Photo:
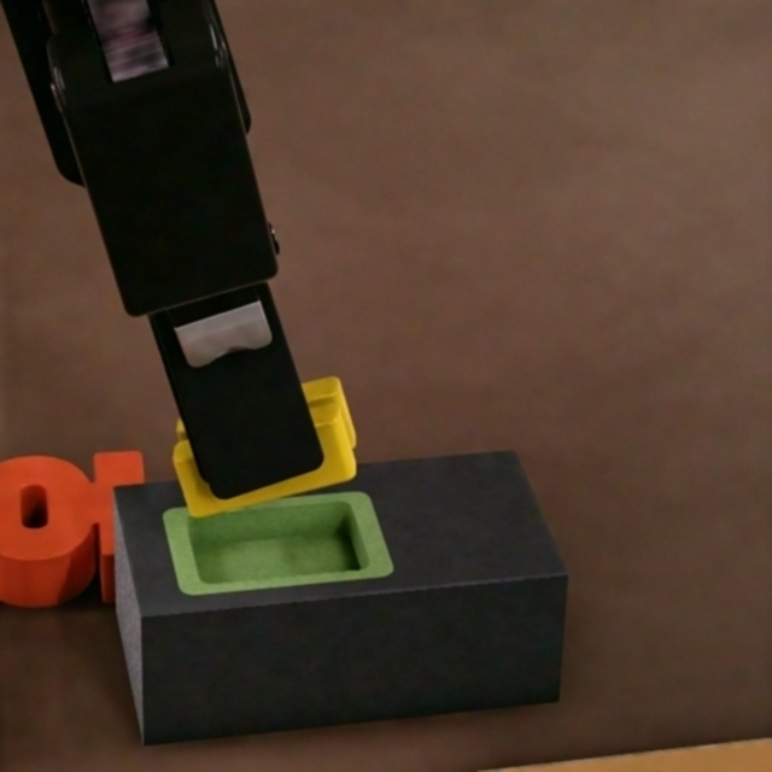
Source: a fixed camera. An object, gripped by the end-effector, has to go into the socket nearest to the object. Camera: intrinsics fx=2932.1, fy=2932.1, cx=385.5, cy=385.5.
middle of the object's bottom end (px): (274, 476)
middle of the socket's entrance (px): (276, 541)
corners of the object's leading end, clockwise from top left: (196, 472), (356, 432), (356, 479), (190, 521)
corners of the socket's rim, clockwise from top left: (183, 515), (349, 500), (372, 568), (200, 585)
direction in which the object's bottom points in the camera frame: [0.26, 0.89, 0.37]
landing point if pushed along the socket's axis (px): (274, 541)
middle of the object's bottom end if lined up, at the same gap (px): (277, 476)
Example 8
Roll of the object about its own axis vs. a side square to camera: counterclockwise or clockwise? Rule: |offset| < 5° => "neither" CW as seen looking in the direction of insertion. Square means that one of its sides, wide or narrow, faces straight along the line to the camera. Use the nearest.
clockwise
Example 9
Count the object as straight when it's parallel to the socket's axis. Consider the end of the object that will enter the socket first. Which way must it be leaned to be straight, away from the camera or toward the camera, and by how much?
Away from the camera, 10°
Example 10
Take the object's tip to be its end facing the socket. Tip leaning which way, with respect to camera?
Toward the camera.
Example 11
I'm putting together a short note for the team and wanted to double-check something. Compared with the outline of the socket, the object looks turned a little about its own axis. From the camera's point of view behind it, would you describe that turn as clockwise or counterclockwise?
Clockwise
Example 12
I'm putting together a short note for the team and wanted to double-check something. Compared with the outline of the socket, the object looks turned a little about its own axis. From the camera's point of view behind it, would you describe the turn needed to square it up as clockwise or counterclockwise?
Counterclockwise
